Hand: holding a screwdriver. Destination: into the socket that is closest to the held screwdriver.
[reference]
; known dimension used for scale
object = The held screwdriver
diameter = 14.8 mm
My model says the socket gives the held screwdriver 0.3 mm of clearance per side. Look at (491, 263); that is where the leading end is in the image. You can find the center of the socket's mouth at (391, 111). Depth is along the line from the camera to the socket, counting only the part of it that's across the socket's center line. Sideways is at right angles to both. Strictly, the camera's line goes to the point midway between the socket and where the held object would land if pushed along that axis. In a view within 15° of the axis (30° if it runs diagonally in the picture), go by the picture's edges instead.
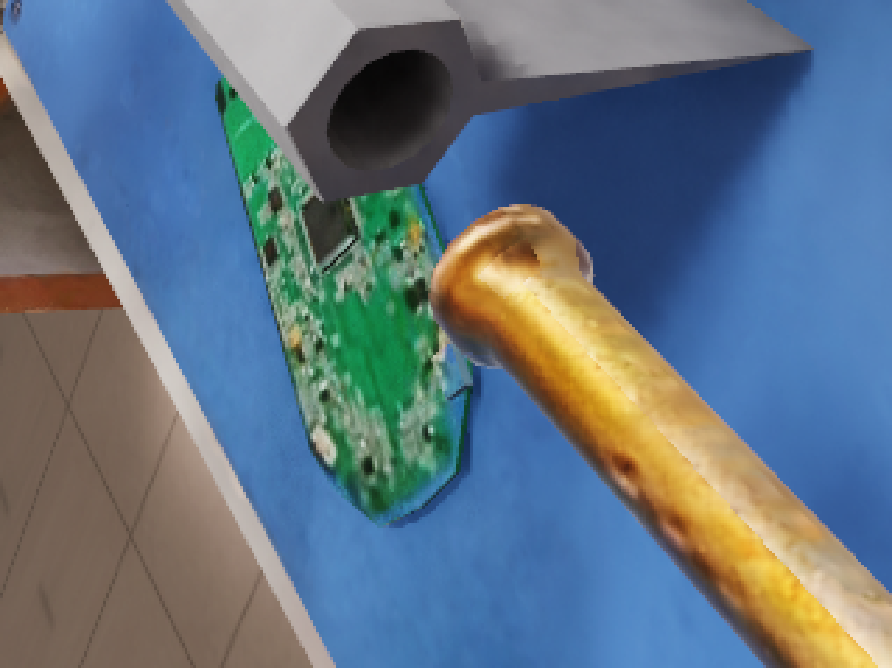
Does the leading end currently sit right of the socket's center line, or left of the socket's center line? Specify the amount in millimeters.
Left, 3 mm

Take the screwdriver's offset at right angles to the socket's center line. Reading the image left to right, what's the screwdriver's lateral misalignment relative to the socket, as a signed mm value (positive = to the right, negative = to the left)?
-3 mm

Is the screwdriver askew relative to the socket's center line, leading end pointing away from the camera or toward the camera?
Away

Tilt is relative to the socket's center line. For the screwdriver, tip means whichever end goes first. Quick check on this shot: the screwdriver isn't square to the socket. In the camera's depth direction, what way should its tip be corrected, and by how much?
Toward the camera, 6°

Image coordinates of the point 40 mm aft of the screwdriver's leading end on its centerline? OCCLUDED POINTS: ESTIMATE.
(770, 568)

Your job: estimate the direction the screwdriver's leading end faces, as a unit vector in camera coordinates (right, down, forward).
[-0.52, -0.42, 0.74]

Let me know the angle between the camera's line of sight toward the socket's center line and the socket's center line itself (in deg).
45°

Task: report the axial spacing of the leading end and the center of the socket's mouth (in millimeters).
24 mm

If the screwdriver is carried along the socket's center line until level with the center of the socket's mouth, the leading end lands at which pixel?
(373, 129)

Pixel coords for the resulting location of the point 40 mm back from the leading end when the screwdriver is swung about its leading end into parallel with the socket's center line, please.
(778, 590)
